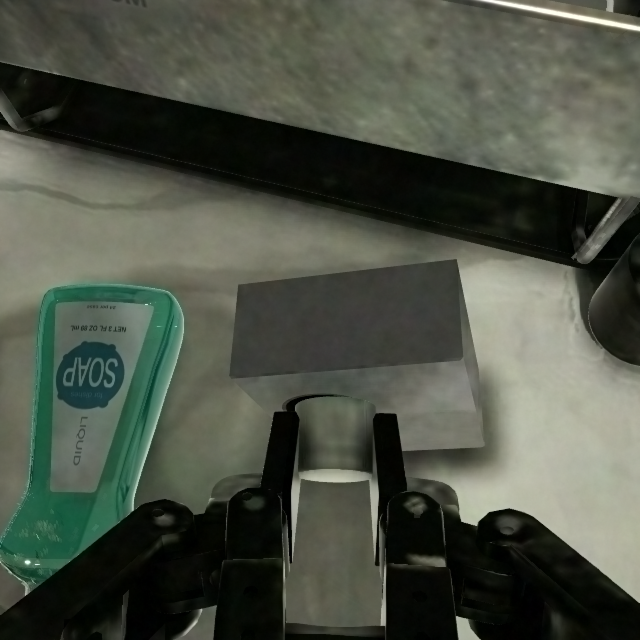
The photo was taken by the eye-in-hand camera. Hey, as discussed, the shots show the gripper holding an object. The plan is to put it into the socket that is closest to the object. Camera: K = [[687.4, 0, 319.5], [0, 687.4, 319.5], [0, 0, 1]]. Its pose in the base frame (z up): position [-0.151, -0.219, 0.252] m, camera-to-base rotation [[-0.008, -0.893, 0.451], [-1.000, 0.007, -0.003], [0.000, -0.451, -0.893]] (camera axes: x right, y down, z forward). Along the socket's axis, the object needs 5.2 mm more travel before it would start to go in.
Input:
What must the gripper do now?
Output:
Tilt the object's back end 4.5° toward the camera, pivoting on its leading end. Shift the object 3.0 mm left and 16.4 mm away from the camera. Then guide it straight in.

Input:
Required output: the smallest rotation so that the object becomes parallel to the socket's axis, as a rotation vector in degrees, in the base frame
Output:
[0, 4, -1]

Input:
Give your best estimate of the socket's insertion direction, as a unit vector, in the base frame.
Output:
[1.00, -0.04, 0.00]

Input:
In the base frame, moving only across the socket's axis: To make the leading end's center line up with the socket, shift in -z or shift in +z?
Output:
-z

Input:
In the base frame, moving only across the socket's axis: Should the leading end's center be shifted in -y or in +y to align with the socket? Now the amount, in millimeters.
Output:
+y, 3.0 mm
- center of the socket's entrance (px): (325, 409)
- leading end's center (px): (335, 407)
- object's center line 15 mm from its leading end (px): (334, 461)
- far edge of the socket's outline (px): (325, 421)
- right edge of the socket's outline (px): (365, 410)
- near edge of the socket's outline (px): (325, 394)
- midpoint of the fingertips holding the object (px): (334, 447)
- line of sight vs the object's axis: 74.9°
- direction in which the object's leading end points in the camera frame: [0.02, -0.92, 0.38]
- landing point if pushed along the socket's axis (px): (336, 389)
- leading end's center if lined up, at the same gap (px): (324, 425)
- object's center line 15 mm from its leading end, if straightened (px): (334, 460)
